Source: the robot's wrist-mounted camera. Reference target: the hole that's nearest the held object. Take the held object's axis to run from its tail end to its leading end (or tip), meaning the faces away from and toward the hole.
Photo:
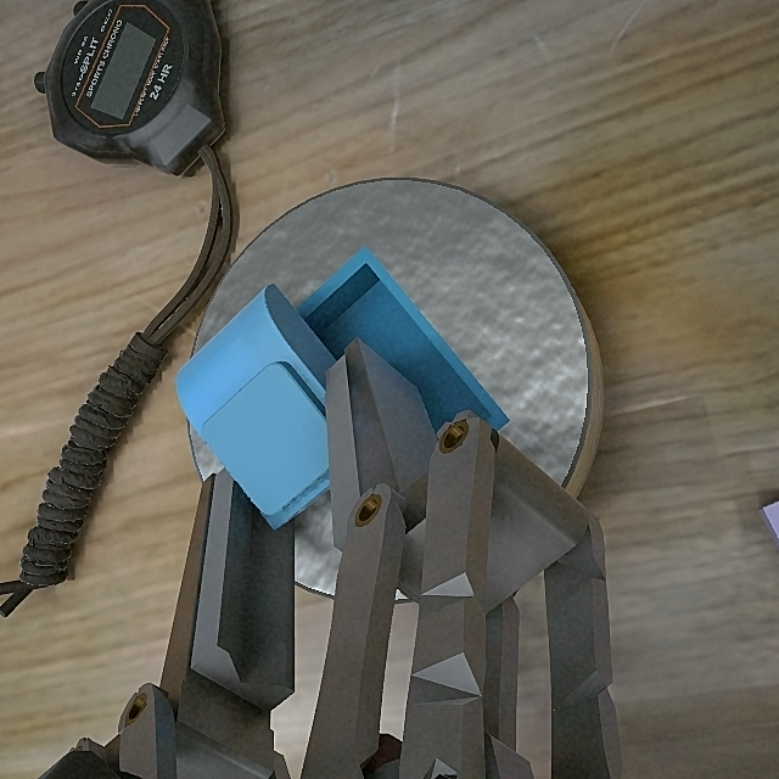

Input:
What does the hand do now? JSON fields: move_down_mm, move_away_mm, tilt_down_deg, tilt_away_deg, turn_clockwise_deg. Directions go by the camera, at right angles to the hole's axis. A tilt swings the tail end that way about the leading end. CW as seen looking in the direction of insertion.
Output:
{"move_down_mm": -10.2, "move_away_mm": -14.6, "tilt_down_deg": -14, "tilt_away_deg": 8, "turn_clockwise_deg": -2}

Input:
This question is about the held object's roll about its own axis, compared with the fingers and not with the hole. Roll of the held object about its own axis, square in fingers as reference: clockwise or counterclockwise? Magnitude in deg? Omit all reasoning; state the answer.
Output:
Clockwise, 2°

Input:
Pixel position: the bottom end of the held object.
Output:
(289, 397)

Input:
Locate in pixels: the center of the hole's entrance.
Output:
(372, 384)

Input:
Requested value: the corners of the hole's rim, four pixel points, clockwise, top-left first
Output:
(264, 355), (366, 262), (492, 415), (379, 511)

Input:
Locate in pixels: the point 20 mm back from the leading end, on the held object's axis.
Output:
(255, 410)

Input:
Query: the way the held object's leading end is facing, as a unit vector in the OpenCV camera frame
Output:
[0.28, -0.13, 0.95]

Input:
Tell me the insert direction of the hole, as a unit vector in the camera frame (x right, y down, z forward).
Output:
[0.33, 0.14, 0.93]

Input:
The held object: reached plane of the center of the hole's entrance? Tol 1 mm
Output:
No

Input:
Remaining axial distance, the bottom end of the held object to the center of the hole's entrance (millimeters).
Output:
12.7 mm

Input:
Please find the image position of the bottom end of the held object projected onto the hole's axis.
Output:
(354, 376)

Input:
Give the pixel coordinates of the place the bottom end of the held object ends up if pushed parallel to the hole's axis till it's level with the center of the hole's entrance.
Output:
(310, 404)
